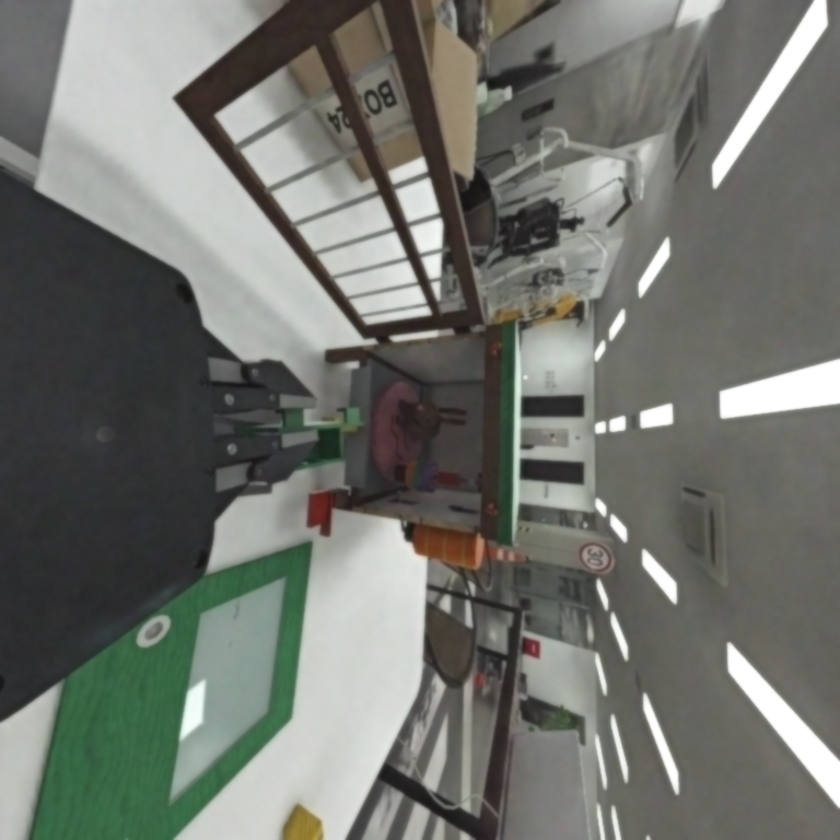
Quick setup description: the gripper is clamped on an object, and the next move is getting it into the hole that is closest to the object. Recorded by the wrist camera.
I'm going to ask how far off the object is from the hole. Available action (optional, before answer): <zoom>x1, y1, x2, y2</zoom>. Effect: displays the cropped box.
<zoom>80, 260, 460, 640</zoom>
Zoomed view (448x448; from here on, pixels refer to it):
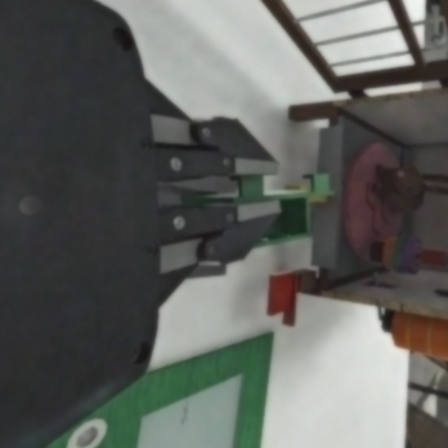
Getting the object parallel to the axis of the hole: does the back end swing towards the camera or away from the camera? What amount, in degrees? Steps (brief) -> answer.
If it were straight, the object would be seen about 40° from end-on
It's seen about 30° from end-on
Its back end leans 40 - 30 = 10° towards the camera, so its leading end points away from the camera
Answer: 10° away
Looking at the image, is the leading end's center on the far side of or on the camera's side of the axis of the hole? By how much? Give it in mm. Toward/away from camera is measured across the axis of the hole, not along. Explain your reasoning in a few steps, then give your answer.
Leading end at (238, 217), hole at (159, 215)
Gap along the axis ≈ 27.8 mm
Pushed straight in, it lands at (208, 215)
Its miss has a component of 48.3 px away from the camera
Scale that way ≈ 1.6 px/mm
Offset = 48.3 / 1.6 = 30.2 mm
Answer: 30.2 mm to the far side
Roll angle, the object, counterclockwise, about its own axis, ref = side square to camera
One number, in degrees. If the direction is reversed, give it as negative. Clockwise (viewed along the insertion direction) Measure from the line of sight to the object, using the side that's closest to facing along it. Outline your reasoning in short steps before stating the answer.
Across its leading end, its midline runs from (237, 193) to (239, 241)
Square to the camera, that would run from (241, 193) to (235, 242)
So it's rolled about 11° counterclockwise
Answer: 11
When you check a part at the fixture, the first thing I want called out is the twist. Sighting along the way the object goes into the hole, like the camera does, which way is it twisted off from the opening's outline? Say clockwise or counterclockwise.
counterclockwise
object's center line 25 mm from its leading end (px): (261, 219)
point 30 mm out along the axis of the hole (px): (193, 217)
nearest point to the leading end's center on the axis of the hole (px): (191, 217)
